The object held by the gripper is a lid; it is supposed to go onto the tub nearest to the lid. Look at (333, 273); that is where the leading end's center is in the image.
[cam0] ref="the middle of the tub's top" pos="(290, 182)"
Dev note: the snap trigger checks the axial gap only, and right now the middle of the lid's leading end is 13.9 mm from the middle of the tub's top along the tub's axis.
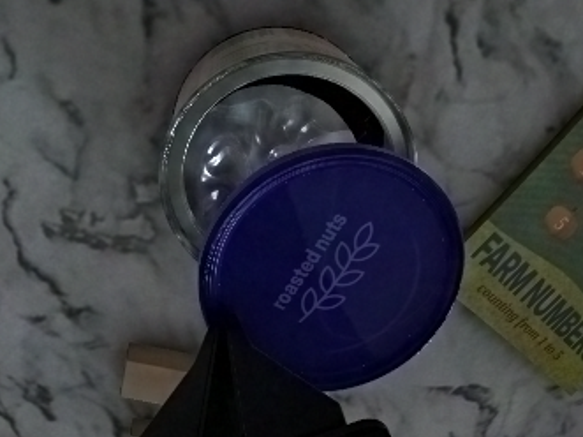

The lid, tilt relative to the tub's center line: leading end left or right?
Left
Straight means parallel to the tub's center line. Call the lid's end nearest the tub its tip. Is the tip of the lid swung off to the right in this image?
No.
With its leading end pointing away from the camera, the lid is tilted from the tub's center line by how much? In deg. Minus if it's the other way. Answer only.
2
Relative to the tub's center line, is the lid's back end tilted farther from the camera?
No
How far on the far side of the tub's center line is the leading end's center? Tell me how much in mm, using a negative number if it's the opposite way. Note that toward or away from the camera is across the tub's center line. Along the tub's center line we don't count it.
29
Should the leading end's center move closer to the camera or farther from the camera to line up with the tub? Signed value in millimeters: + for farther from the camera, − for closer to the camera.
-29
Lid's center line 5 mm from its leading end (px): (336, 280)
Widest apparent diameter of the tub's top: 260 px
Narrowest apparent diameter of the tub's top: 238 px
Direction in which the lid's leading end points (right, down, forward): [-0.13, -0.41, 0.90]
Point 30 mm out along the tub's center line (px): (302, 222)
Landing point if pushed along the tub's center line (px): (326, 253)
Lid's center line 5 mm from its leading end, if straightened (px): (335, 281)
